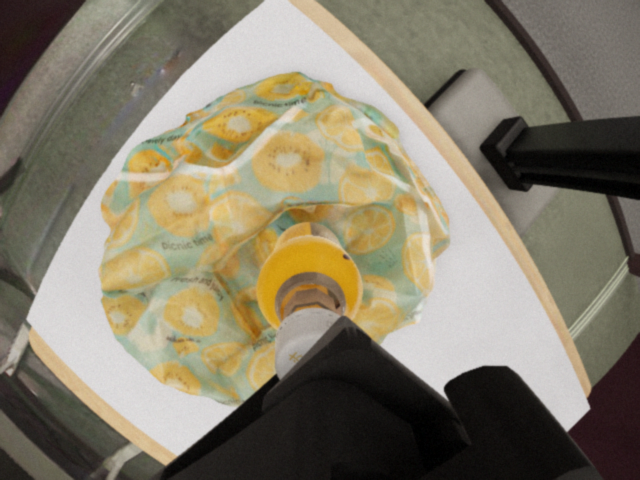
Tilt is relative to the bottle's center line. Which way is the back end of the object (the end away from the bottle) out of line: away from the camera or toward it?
Away from the camera
